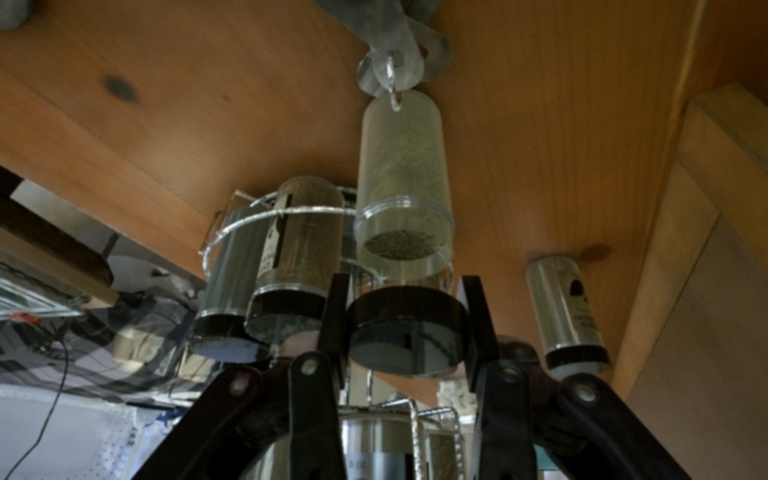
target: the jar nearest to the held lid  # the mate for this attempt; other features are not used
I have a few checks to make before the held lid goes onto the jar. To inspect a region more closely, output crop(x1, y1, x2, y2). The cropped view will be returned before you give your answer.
crop(270, 190, 490, 410)
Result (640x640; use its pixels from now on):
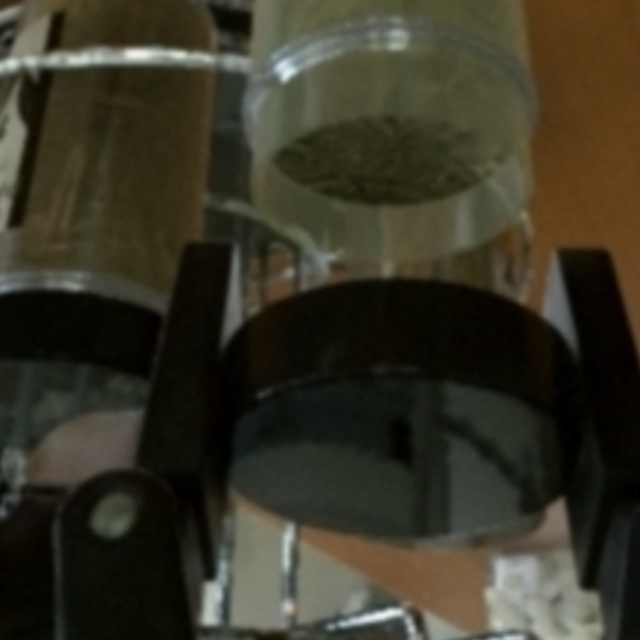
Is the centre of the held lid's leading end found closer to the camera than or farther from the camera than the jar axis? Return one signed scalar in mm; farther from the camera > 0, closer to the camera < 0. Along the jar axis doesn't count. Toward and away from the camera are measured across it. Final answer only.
0
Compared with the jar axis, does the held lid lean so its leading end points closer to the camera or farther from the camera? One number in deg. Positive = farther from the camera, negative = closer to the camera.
6.9
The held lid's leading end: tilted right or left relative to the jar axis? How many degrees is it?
Right, 0.8 degrees
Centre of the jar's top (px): (391, 194)
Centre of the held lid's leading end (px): (396, 377)
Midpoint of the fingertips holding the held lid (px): (396, 295)
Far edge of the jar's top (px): (392, 263)
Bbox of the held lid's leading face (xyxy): [221, 275, 575, 456]
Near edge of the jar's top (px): (389, 108)
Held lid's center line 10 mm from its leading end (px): (397, 450)
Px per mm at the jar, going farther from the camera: 3.8
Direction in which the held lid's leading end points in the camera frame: [0.04, -0.74, 0.67]
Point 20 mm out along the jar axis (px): (394, 322)
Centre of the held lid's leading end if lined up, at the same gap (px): (395, 376)
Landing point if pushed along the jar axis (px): (392, 194)
